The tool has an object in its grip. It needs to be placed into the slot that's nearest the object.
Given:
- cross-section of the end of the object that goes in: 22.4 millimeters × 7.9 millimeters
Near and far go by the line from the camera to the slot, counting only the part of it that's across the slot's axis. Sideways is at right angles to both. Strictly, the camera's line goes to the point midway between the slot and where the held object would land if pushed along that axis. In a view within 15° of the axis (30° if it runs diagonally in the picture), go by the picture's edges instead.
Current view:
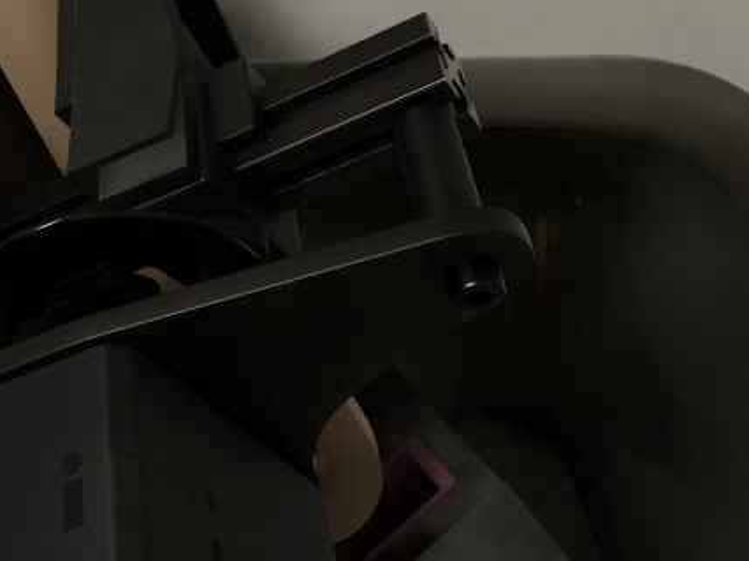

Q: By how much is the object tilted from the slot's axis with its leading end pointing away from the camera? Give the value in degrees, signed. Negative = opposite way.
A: -19
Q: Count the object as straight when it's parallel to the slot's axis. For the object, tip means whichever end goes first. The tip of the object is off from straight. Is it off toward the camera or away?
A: toward
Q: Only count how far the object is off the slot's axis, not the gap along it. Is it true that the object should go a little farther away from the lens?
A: Yes
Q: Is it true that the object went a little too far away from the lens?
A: No
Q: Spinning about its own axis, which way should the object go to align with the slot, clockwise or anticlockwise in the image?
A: It should go anticlockwise.
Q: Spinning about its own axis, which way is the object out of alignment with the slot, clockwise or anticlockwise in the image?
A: It's out clockwise.
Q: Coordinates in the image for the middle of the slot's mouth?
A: [364, 522]
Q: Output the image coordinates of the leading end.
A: [337, 526]
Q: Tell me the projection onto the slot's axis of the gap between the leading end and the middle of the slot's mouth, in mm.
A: 7 mm
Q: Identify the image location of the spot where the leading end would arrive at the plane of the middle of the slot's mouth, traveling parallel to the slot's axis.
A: [359, 550]
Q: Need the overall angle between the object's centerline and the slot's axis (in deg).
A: 22°
